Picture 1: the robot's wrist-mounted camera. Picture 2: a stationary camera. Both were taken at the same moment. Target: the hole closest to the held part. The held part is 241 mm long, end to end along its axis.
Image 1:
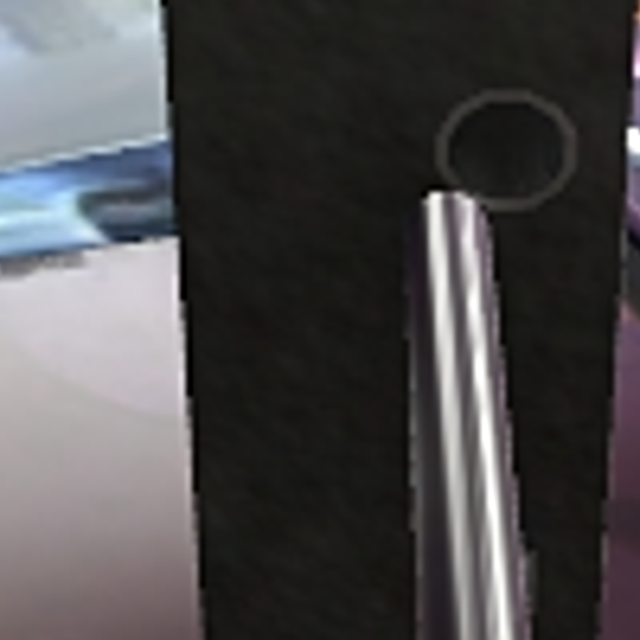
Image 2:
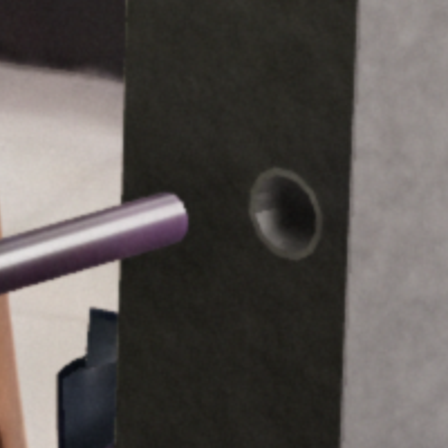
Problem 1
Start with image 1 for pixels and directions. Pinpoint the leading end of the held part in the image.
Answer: (445, 227)
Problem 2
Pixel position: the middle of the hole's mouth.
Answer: (507, 151)
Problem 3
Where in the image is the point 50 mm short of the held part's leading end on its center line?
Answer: (488, 568)
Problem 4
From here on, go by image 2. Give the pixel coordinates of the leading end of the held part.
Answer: (169, 217)
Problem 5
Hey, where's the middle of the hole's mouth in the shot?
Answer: (285, 214)
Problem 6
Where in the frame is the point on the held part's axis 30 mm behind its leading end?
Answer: (31, 261)
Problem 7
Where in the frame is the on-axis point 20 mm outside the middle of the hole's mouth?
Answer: (196, 241)
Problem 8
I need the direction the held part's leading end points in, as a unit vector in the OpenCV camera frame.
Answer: [0.65, -0.20, 0.73]
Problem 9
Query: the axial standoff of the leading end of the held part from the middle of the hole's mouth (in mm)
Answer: 18.2 mm
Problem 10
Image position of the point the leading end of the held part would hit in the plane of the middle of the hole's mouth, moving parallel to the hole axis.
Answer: (250, 193)
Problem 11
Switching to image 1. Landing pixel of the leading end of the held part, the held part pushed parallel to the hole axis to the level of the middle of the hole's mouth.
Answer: (436, 138)
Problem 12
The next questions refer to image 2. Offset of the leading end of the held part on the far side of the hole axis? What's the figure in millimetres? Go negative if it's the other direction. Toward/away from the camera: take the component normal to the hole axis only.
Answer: 5.9
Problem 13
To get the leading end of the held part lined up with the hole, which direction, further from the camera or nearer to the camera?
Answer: Nearer
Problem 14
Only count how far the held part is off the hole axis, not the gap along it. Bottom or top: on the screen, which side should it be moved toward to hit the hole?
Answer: bottom
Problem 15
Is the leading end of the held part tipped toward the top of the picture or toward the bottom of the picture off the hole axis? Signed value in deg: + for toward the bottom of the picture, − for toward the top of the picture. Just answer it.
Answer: -1
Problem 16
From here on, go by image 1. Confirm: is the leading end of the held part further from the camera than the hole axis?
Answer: No
